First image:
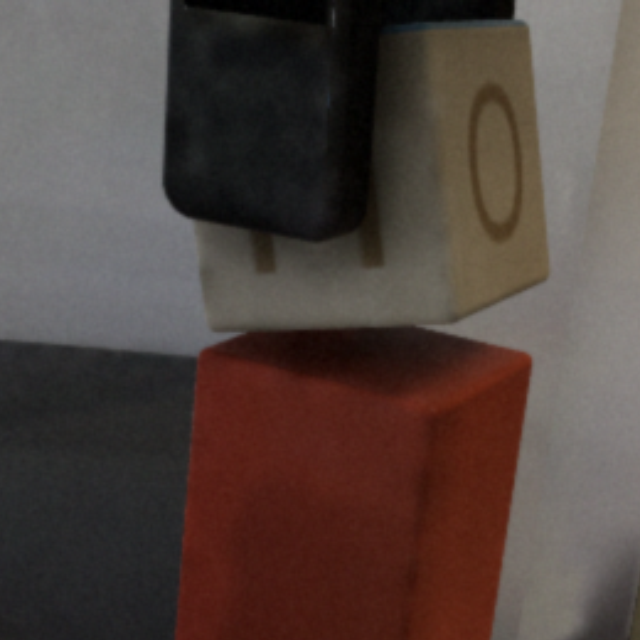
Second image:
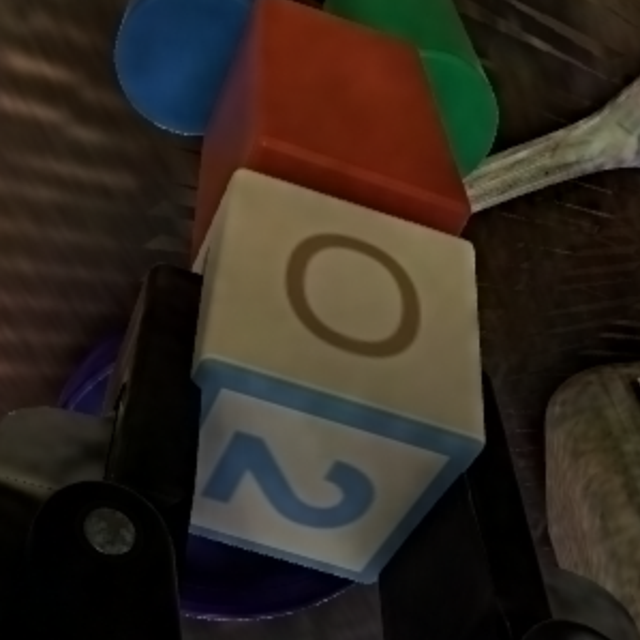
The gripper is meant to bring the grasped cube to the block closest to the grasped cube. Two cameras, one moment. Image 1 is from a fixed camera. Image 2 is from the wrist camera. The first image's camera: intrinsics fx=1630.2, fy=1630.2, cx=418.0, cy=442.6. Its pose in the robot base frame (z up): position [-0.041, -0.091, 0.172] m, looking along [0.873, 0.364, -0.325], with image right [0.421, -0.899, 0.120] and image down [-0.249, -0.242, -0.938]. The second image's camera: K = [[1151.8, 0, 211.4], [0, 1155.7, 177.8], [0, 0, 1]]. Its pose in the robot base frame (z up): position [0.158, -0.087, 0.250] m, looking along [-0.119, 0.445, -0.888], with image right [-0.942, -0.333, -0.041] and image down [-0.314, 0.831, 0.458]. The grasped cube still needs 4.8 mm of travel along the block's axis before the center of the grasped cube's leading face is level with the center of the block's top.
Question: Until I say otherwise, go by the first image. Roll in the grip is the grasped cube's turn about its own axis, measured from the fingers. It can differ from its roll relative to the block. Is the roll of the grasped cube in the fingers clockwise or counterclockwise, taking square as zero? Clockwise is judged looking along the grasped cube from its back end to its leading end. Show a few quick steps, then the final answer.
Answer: Across its leading end, its midline runs from [269, 311] to [509, 301]
Square in the fingers, that would run from [271, 311] to [507, 302]
So it's rolled about 2° counterclockwise
Answer: Counterclockwise

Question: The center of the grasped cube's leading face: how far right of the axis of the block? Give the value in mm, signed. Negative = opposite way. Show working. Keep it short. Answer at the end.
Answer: Leading end at [385, 307], block at [372, 349]
Gap along the axis ≈ 4.8 mm
Pushed straight on, it lands at [380, 347]
Its miss has a component of 7.7 px right
Scale that way ≈ 8.68 px/mm
Offset = 7.7 / 8.68 = 0.9 mm
Answer: 0.9

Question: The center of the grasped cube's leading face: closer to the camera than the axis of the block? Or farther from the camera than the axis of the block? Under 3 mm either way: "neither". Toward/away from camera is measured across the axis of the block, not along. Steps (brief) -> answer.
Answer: The first image: leading end at [385, 307], block at [372, 349]
The second image: leading end at [313, 282], block at [324, 267]
Let g be the gap along the axis, d the offset away from the first image's camera, and s the offset to the right in the first image
s ≈ 0.9 mm
In the first image it looks 5.0 mm out along the axis: 0.96 g + 0.27 d = 5.0
In the second image it looks -1.5 mm across the axis (right is positive): -1.0 d + 0.03 s = -1.5
Solving: g = 4.8 mm, d = 1.5 mm
Answer: neither

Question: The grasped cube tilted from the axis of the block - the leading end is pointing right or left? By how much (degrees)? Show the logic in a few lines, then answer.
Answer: Leading end at [385, 307]
10 mm back along its center line: [375, 219]
If it were straight, that would be at [395, 221]
The difference has a component of 19.6 px left
At about 8.85 px/mm, that's 19.6 / 8.85 = 2.2 mm
Its back end leans asin(2.2 / 10) = 13° that way, so its leading end points right
Answer: 13° right

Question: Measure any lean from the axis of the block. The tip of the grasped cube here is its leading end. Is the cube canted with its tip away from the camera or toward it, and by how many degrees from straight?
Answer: Tip toward the camera, 7°

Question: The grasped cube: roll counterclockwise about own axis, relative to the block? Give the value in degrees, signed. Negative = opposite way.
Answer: 1

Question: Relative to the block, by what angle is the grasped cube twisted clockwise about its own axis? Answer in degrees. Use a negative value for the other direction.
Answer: -1
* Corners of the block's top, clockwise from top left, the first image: [192, 346], [319, 300], [538, 352], [436, 410]
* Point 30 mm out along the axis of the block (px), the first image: [403, 86]
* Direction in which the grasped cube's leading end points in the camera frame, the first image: [0.10, 0.97, 0.22]
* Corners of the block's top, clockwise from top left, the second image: [258, 135], [477, 209], [383, 386], [181, 322]
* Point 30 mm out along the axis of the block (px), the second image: [337, 414]
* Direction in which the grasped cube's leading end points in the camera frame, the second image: [0.13, -0.65, 0.75]
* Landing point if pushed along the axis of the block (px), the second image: [312, 262]

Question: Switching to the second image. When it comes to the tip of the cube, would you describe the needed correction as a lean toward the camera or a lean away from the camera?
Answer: Away
